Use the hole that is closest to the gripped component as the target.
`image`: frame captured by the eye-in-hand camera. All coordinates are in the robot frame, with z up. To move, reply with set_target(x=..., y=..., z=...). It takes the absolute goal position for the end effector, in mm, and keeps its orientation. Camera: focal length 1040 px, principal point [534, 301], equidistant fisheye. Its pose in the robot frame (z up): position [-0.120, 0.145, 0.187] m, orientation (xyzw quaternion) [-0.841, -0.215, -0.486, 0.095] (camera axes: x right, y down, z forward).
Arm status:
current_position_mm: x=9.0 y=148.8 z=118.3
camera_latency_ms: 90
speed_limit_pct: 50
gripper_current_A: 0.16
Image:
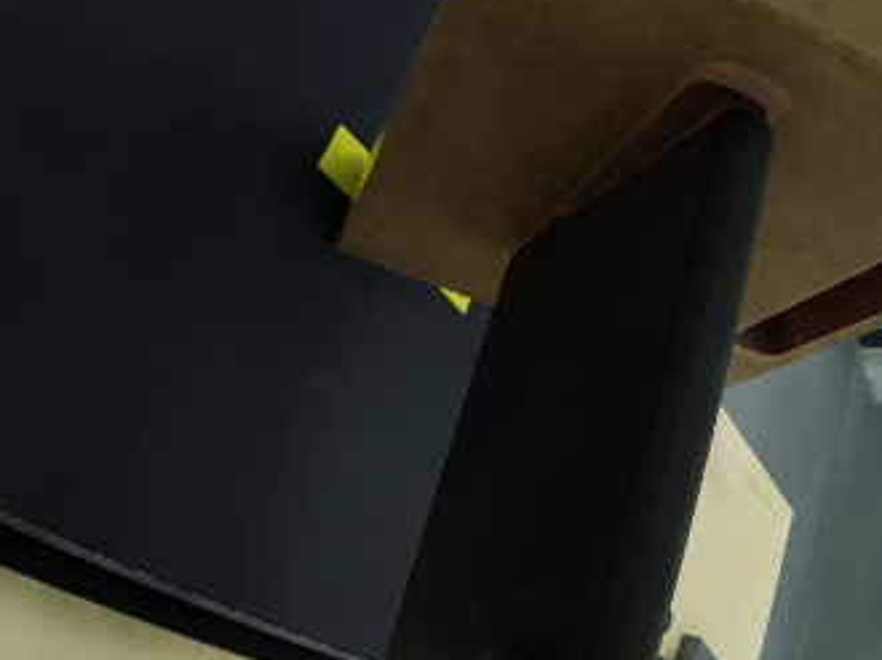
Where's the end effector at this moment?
x=9.0 y=148.8 z=118.3
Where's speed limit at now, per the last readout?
50%
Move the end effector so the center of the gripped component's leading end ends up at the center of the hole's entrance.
set_target(x=11.4, y=149.5, z=116.5)
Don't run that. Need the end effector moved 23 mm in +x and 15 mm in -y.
set_target(x=32.0, y=133.8, z=118.3)
